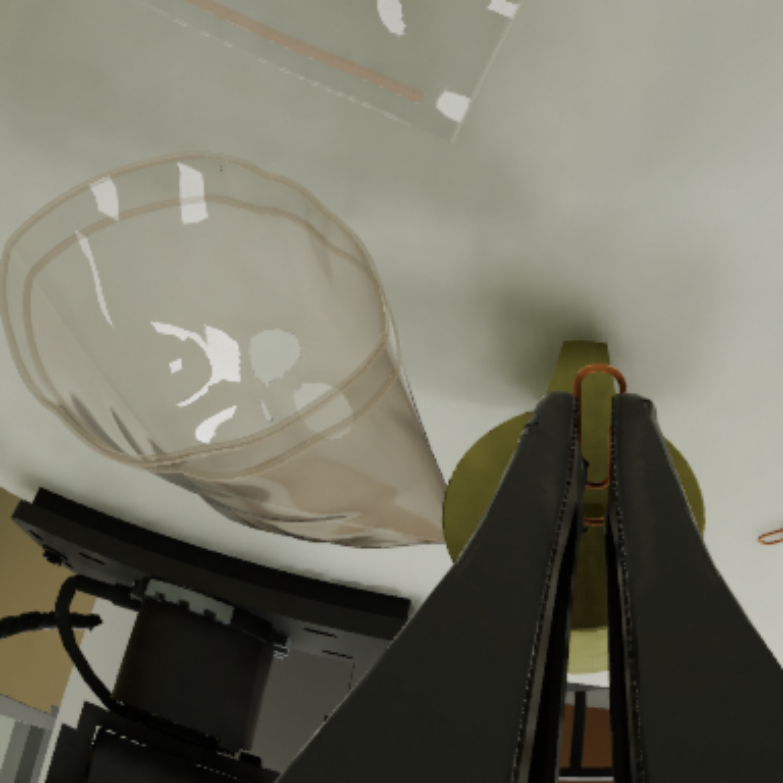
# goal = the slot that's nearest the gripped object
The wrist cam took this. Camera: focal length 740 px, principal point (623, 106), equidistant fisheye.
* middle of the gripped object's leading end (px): (593, 524)
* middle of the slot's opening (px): (573, 509)
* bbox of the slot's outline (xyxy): [542, 500, 604, 518]
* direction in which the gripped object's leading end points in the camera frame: [-0.04, 0.96, 0.28]
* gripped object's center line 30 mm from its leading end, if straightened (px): (594, 425)
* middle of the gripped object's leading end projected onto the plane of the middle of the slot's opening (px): (593, 536)
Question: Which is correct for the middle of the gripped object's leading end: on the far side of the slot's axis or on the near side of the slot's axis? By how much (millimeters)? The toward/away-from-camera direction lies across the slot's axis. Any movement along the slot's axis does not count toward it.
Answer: near side, 5 mm
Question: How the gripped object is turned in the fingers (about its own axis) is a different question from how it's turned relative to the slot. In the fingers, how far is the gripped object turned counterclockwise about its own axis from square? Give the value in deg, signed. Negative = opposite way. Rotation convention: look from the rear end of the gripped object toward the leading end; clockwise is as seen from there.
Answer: -3
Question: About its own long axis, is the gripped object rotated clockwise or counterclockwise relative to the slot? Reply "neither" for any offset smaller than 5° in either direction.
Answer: neither
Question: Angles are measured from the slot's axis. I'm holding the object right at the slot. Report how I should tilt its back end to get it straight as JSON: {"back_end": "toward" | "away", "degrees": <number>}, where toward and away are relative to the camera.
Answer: {"back_end": "toward", "degrees": 18}
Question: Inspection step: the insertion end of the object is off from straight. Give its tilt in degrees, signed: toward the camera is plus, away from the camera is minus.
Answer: 18°
